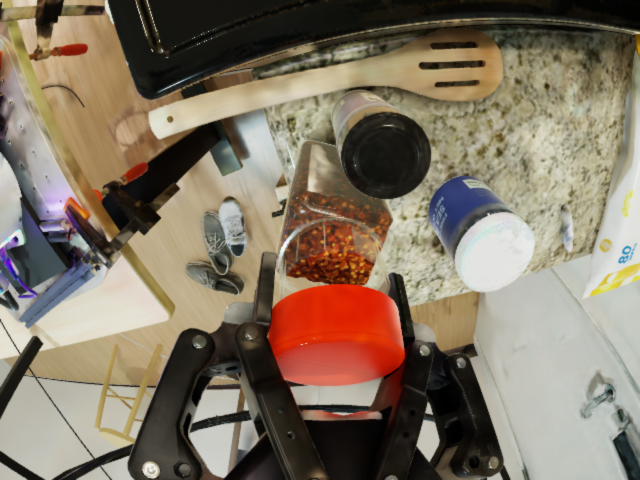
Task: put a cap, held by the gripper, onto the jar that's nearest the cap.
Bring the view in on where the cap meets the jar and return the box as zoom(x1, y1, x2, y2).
zoom(210, 220, 420, 430)
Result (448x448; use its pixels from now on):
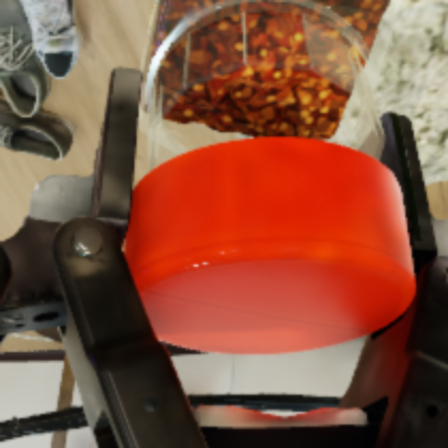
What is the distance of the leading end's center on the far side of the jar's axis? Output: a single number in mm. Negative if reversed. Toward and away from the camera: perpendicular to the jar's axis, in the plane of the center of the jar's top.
7.7
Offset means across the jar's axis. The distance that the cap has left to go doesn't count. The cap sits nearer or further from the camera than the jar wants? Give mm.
Further, 7.7 mm.
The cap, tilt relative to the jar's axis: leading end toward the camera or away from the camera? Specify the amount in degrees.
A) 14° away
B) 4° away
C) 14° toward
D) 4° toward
C
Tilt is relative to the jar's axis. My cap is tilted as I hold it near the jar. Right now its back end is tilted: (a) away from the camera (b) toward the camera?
a
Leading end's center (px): (264, 215)
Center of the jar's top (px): (265, 158)
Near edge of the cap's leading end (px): (260, 136)
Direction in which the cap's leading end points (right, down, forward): [-0.02, -0.72, 0.69]
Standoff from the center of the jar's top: 9.0 mm
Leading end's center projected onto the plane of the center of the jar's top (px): (263, 184)
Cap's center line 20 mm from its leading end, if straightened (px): (268, 293)
